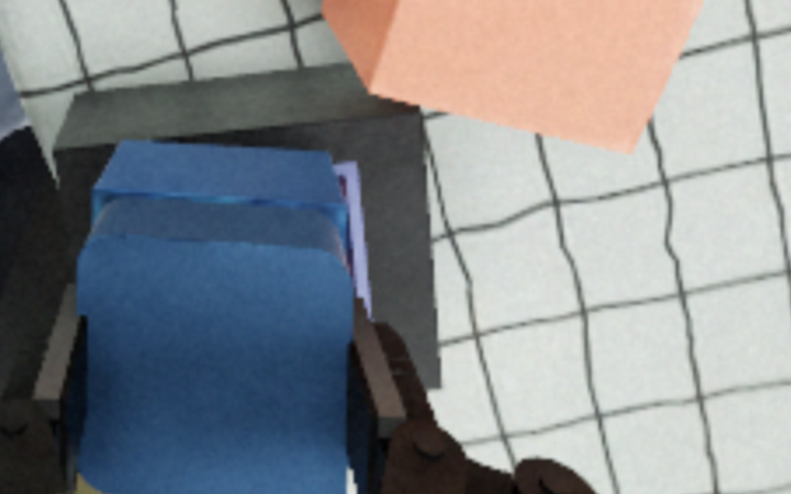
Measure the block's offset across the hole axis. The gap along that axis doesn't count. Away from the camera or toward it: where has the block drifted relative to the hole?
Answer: Toward it
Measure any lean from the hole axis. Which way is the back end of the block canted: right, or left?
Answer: It's canted left.
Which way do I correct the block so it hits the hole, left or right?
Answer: right
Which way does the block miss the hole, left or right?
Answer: left
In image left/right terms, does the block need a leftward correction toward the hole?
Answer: No
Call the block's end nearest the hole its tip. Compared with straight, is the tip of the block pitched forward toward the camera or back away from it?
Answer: The tip is pitched back away from the camera.
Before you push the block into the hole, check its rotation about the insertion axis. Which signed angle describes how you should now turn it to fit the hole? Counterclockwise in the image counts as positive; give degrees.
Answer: +8.0°
